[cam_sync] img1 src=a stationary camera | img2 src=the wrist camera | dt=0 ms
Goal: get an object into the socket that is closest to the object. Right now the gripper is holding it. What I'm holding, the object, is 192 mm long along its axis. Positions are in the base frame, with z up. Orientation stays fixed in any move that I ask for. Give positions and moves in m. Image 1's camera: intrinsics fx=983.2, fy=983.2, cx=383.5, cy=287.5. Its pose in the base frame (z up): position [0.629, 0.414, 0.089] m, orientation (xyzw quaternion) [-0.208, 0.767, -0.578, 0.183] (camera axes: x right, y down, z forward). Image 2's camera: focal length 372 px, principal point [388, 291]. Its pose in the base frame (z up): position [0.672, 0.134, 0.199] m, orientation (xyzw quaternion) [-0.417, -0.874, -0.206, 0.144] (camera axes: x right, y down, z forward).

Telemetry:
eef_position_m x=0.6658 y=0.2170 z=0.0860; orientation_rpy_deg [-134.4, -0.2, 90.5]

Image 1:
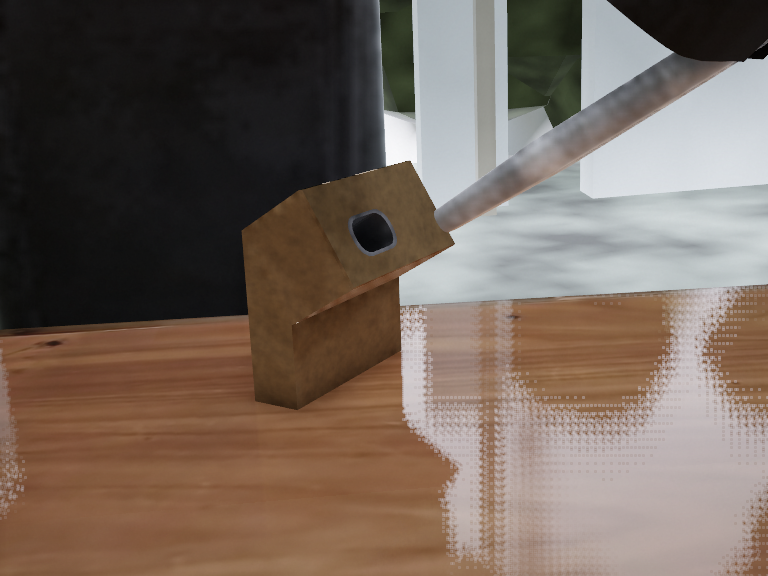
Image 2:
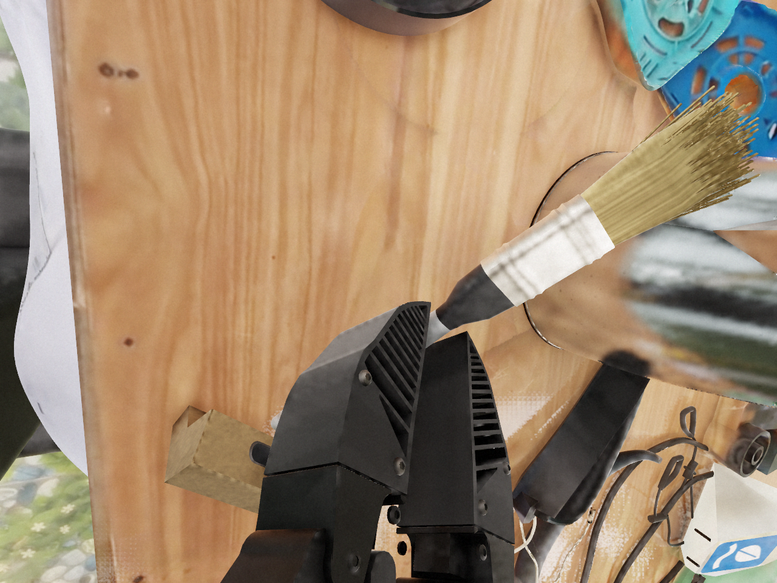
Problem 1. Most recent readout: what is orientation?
[-134.4, -0.2, 90.5]
